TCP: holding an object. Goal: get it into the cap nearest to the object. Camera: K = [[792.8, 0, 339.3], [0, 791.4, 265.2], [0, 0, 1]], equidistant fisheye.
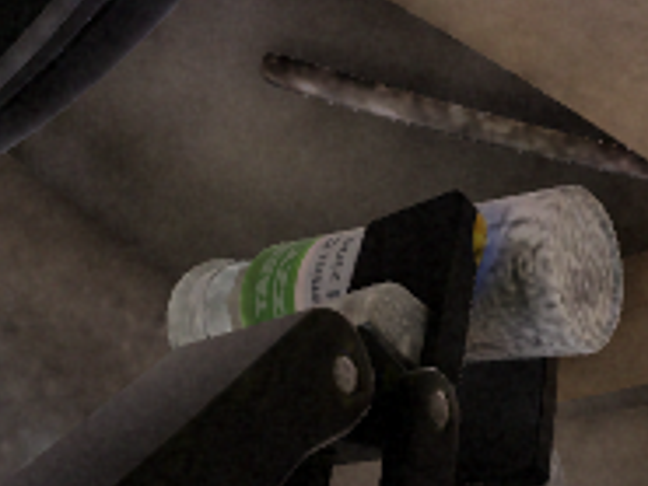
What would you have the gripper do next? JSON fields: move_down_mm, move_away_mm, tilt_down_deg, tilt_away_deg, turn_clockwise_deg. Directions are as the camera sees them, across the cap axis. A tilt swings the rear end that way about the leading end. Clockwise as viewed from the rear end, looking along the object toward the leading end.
{"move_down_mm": 0.5, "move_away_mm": -0.1, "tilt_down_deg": -10, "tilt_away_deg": -2, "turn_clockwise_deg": 0}

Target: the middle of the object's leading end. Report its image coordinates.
(266, 309)

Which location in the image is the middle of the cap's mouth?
(252, 317)

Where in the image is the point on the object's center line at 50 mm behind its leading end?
(436, 288)

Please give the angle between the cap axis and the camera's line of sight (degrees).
37°

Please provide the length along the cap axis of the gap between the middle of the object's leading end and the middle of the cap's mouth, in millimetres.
6 mm

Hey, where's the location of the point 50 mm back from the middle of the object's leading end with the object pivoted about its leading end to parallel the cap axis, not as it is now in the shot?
(416, 246)

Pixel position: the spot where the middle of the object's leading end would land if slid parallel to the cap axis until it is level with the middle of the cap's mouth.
(251, 315)

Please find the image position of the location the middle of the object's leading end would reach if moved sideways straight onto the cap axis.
(266, 311)
